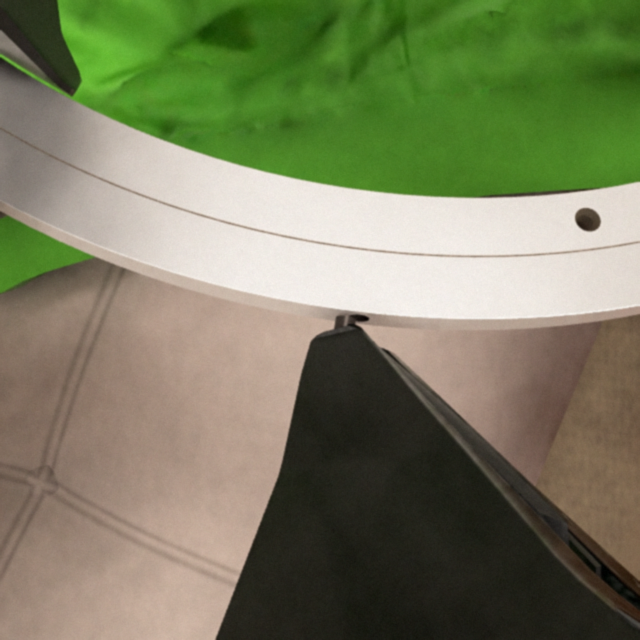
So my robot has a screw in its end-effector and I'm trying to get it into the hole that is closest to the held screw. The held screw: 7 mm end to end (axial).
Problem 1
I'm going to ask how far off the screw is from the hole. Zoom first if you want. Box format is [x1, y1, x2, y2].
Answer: [300, 270, 400, 370]
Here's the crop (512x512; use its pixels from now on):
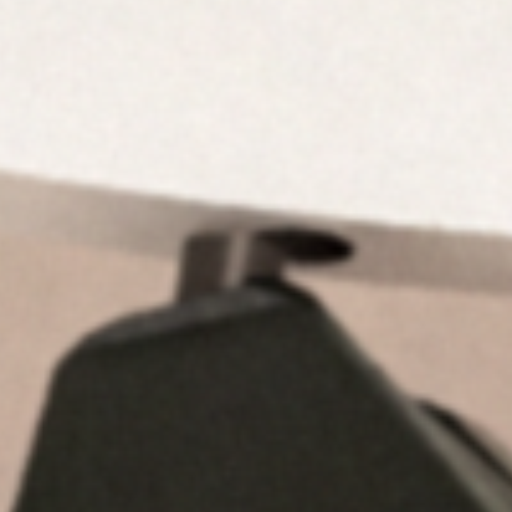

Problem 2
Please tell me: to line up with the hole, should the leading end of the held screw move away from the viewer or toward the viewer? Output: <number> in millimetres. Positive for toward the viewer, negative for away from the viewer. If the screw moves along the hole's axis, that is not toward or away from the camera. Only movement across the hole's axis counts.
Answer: -2

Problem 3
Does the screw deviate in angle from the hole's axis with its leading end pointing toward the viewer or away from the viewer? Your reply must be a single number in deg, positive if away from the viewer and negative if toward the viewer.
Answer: 0

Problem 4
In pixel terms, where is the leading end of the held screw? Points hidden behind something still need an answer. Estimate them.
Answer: (233, 251)

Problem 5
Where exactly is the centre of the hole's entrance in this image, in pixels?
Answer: (301, 246)

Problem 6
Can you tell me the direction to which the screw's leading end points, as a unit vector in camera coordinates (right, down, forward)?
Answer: [0.13, -0.94, 0.32]

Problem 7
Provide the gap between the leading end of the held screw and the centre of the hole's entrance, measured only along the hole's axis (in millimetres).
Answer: 1

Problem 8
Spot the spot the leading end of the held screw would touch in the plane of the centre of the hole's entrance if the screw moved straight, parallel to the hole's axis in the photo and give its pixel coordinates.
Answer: (236, 222)
